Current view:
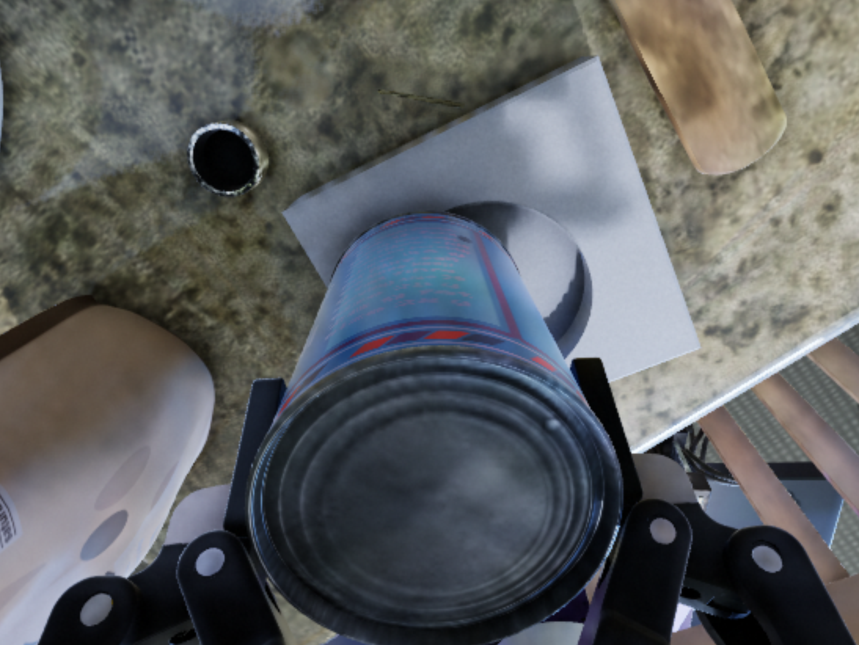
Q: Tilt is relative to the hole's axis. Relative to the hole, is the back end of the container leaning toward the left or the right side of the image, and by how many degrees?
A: Toward the right side, 5 degrees

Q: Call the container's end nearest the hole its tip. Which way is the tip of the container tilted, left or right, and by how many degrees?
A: Left, 5 degrees

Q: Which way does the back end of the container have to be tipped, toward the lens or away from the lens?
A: Away from the lens

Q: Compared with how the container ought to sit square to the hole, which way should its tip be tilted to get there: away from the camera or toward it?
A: Toward it

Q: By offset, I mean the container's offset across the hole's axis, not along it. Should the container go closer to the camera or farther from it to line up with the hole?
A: Closer

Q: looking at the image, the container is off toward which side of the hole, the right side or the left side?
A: the left side
